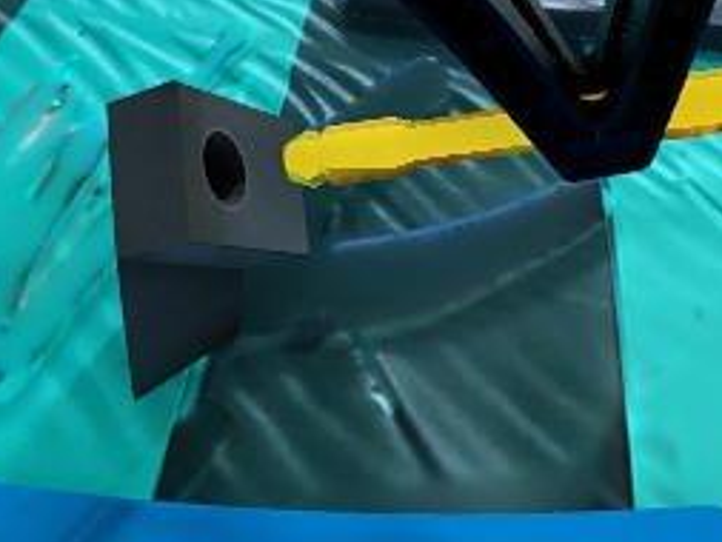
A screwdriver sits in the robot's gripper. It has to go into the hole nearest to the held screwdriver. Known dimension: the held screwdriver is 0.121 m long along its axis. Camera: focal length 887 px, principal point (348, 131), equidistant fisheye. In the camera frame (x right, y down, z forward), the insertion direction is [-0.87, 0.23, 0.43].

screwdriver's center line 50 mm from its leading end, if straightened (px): (585, 84)
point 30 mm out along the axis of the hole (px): (387, 125)
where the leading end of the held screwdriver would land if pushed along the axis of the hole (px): (241, 174)
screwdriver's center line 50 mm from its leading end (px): (597, 119)
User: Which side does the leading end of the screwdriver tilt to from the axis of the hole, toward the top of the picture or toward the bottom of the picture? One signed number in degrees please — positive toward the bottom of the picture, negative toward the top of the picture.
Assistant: -7
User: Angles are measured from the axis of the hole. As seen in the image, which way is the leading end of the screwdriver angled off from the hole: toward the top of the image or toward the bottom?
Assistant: top
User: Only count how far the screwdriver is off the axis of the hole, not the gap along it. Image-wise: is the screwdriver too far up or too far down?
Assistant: Too far down
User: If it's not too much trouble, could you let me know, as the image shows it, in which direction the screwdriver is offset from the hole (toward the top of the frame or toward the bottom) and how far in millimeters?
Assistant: Toward the bottom of the frame, 1.5 mm
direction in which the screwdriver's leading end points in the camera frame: [-0.96, 0.14, 0.23]
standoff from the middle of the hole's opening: 9.6 mm
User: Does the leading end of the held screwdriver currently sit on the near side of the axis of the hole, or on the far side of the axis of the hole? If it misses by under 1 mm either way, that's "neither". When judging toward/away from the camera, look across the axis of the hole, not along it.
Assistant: far side
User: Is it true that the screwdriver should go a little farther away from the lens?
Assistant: No
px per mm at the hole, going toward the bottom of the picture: 6.1
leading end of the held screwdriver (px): (289, 161)
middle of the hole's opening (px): (225, 169)
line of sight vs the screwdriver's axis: 73 deg
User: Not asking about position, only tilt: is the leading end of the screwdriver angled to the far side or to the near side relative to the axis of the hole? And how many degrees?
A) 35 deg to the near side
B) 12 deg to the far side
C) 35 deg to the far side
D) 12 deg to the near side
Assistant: D
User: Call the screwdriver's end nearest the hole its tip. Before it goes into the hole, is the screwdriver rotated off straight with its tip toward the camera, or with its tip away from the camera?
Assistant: It's rotated with its tip toward the camera.
